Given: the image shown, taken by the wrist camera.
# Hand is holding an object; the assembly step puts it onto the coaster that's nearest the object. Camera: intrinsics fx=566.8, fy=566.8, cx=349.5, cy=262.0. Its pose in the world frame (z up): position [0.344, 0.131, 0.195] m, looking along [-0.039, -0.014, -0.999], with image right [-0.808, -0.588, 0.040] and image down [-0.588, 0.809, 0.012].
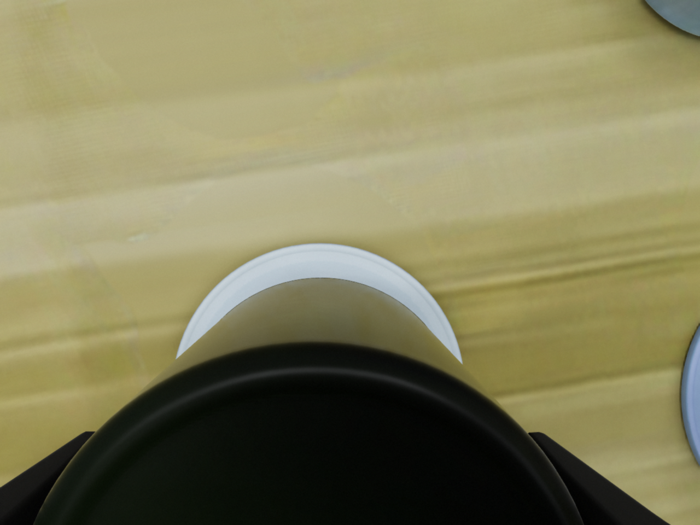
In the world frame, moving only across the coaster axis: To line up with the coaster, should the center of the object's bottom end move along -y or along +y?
-y
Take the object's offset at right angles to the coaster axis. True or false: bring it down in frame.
False
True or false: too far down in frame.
True
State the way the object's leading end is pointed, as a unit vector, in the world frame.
[0.03, -0.04, -1.00]
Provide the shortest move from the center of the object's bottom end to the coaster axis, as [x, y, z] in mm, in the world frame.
[1.6, -1.2, 0.0]
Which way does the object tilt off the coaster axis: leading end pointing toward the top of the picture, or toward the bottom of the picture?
up
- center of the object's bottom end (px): [321, 414]
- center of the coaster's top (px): [319, 389]
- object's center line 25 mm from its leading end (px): [319, 446]
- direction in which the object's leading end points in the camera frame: [-0.04, -0.06, 1.00]
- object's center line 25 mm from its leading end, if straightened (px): [319, 441]
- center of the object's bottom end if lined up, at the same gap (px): [319, 407]
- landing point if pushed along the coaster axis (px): [321, 395]
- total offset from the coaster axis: 2.0 mm
